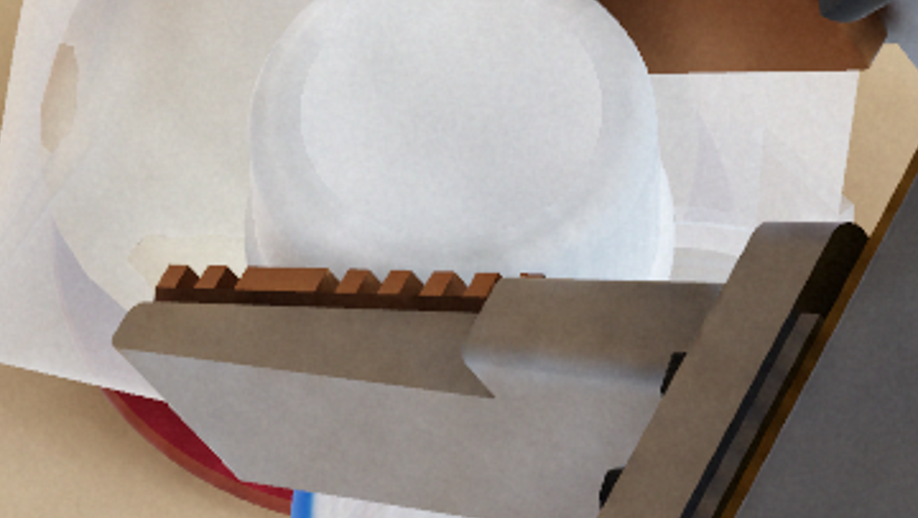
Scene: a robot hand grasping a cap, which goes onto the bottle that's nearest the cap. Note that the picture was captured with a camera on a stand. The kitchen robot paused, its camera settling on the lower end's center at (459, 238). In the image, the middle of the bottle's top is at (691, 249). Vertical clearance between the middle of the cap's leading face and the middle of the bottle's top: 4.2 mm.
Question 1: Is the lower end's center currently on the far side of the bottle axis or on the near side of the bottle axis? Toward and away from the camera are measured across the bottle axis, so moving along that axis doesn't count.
Near side
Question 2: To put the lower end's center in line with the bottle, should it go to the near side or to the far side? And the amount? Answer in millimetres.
2.5 mm to the far side
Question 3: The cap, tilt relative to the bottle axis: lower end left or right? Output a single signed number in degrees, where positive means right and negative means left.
1.4
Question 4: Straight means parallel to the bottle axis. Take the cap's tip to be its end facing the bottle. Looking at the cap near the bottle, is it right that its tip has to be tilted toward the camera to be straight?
Yes
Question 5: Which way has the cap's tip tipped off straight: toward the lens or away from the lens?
Away from the lens, by 4.6°.
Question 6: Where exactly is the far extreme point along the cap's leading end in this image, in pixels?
(465, 59)
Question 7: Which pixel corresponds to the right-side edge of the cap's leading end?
(674, 240)
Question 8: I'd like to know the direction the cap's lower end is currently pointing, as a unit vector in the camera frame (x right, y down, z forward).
[0.07, 0.53, 0.84]
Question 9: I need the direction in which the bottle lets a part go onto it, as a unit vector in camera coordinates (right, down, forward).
[0.04, 0.60, 0.80]
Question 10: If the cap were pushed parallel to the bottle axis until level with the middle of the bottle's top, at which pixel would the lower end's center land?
(460, 273)
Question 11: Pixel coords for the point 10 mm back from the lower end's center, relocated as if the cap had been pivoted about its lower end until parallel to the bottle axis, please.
(458, 154)
